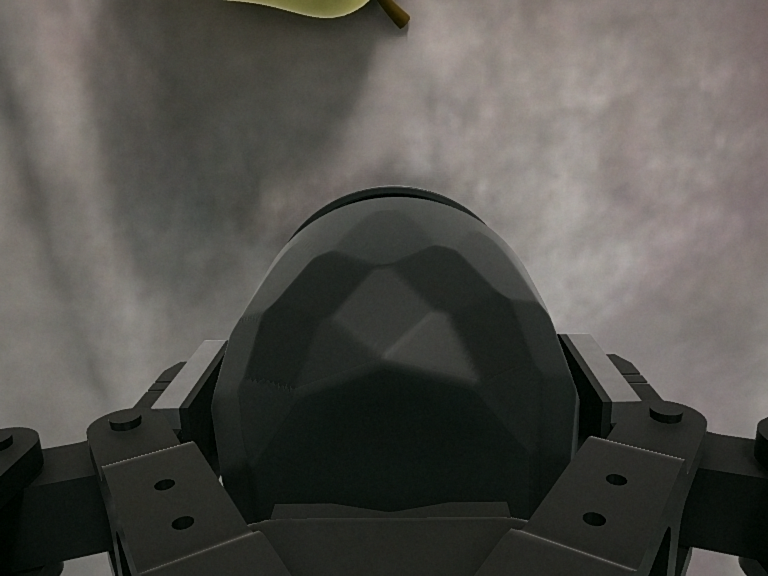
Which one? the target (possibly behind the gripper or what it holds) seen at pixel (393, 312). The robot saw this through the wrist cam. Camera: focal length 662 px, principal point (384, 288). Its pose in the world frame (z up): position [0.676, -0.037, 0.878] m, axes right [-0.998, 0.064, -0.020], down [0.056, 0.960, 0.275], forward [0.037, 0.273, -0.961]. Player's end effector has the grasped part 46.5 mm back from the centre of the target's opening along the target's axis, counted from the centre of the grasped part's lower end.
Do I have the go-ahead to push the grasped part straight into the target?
No. Move the grasped part 1.0 mm to the left and 7.2 mm further from the camera. Then slide it straight in.
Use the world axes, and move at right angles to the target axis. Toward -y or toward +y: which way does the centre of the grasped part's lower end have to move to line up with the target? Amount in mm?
+y, 7.1 mm
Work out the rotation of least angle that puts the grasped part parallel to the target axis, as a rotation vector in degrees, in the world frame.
[2, 0, 0]
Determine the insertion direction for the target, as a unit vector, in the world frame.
[0.00, 0.00, -1.00]
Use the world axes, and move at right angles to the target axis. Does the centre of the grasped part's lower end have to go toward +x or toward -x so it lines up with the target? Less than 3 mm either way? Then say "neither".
neither
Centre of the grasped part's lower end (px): (396, 341)
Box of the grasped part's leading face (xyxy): [251, 197, 541, 467]
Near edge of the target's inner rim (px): (395, 193)
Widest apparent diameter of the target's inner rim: 237 px
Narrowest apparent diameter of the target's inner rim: 224 px
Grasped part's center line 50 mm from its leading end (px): (394, 442)
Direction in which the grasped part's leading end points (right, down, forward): [0.03, -0.30, 0.95]
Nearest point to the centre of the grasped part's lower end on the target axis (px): (392, 367)
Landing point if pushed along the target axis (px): (396, 291)
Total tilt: 1.7 deg
